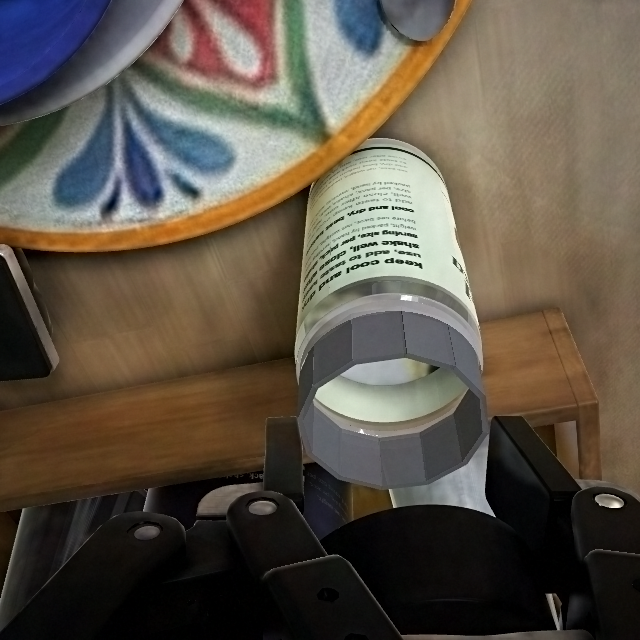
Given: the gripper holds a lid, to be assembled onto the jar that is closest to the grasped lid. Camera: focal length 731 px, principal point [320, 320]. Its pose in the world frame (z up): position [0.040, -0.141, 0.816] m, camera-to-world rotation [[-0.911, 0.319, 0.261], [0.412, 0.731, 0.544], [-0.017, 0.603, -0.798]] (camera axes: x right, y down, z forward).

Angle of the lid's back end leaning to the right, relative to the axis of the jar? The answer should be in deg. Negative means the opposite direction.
4
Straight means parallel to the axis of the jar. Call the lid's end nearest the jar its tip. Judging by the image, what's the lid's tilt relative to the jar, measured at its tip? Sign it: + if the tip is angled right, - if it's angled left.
-4°
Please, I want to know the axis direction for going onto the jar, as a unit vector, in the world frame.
[0.00, 0.00, -1.00]
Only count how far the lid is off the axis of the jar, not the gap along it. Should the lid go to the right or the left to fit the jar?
It should go to the left.
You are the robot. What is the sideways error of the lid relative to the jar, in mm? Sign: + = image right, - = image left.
+0.8 mm
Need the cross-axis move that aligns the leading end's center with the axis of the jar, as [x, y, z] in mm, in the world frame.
[-3.0, -12.3, 0.0]
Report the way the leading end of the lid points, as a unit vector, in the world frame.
[0.08, -0.01, -1.00]
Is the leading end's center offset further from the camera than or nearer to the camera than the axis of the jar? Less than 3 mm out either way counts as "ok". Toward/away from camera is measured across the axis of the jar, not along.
Further
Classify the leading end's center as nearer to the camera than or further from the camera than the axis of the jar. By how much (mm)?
12.6 mm further
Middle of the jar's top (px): [393, 426]
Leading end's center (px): [411, 585]
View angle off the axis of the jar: 46°
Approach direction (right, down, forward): [0.02, -0.60, 0.80]
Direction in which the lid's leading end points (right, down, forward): [-0.06, -0.58, 0.81]
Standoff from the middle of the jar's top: 31.7 mm
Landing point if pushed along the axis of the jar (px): [400, 464]
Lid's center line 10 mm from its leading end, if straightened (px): [416, 632]
